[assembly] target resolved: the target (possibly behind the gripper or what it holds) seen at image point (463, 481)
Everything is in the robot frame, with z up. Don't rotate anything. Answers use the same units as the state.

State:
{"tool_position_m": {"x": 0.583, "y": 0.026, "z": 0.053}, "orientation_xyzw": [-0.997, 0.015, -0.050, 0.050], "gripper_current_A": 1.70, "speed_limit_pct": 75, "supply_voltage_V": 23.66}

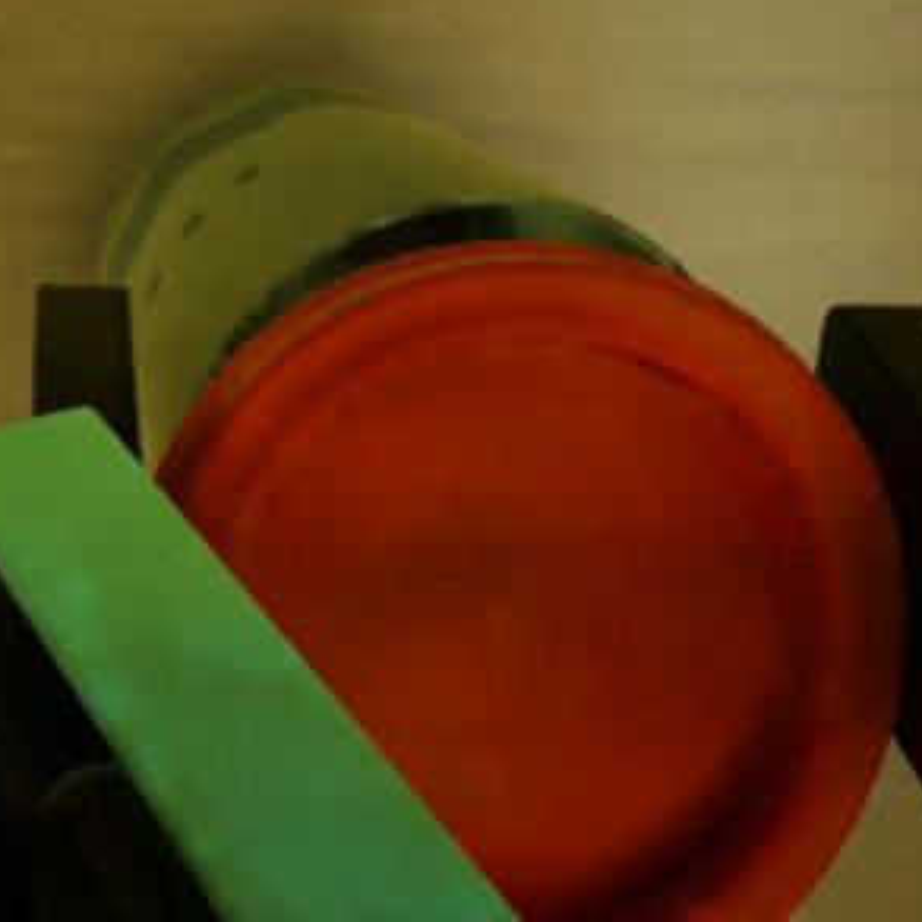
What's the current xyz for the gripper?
{"x": 0.583, "y": 0.026, "z": 0.053}
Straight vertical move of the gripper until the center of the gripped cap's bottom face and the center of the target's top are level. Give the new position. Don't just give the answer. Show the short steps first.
Now at {"x": 0.583, "y": 0.026, "z": 0.053}
Move by {"x": 0.000, "y": 0.000, "z": -0.021}
x: 0.583 + 0.000 = 0.583
y: 0.026 + 0.000 = 0.026
z: 0.053 - 0.021 = 0.032
=> {"x": 0.583, "y": 0.026, "z": 0.032}
